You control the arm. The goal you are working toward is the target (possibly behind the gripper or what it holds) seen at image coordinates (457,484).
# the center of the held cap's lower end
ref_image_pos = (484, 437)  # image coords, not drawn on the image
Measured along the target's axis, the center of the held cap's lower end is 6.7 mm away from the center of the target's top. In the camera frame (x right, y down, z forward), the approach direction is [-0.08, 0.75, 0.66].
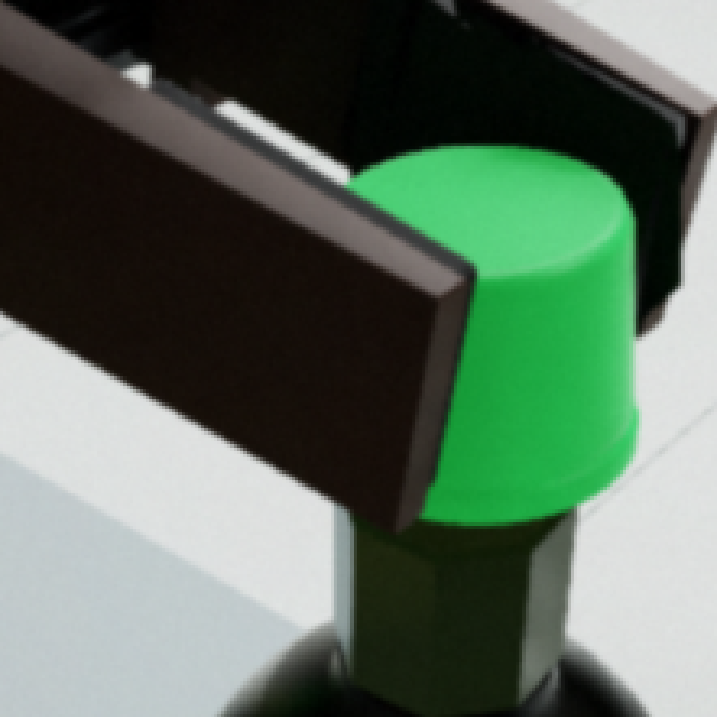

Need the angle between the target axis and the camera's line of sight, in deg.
51°
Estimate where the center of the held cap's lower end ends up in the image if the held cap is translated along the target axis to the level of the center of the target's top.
(481, 490)
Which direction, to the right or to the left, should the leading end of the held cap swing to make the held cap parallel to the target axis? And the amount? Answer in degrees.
left, 5°
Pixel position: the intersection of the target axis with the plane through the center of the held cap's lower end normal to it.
(461, 432)
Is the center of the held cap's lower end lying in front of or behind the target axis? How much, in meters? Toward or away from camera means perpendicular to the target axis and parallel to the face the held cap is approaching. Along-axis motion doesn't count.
in front, 0.001 m
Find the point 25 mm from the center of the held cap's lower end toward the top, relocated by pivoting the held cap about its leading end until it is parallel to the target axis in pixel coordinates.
(500, 219)
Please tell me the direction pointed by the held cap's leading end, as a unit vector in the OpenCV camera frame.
[0.01, 0.80, 0.60]
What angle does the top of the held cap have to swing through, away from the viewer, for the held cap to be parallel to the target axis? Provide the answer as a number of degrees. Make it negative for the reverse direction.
-5
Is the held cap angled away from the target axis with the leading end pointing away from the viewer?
no
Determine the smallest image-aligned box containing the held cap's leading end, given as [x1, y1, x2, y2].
[331, 359, 638, 526]
